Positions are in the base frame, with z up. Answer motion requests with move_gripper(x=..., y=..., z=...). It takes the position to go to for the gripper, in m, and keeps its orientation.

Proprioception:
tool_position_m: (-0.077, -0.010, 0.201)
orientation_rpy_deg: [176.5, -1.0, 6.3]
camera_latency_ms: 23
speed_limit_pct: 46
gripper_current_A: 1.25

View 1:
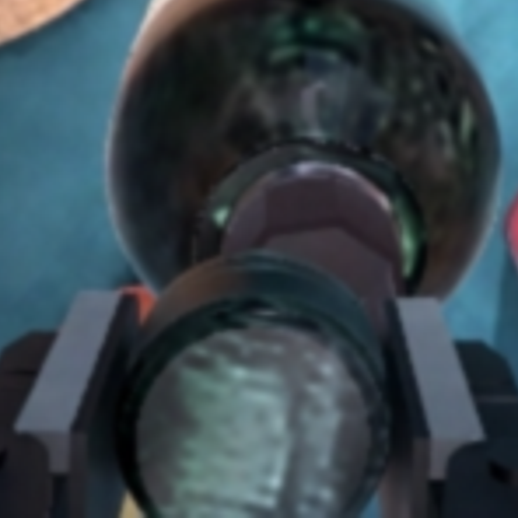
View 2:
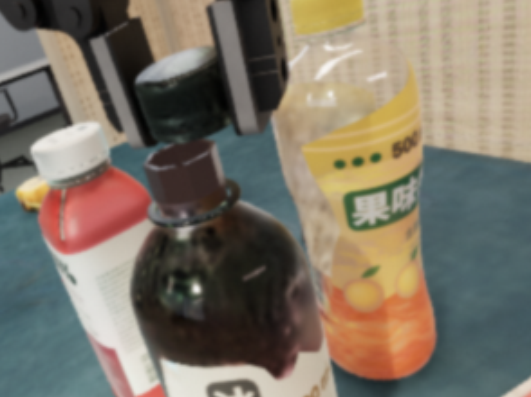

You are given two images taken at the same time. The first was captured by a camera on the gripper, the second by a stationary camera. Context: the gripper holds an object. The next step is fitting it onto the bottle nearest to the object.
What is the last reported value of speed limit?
46%
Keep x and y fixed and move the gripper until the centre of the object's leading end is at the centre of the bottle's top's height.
move_gripper(x=-0.077, y=-0.010, z=0.193)
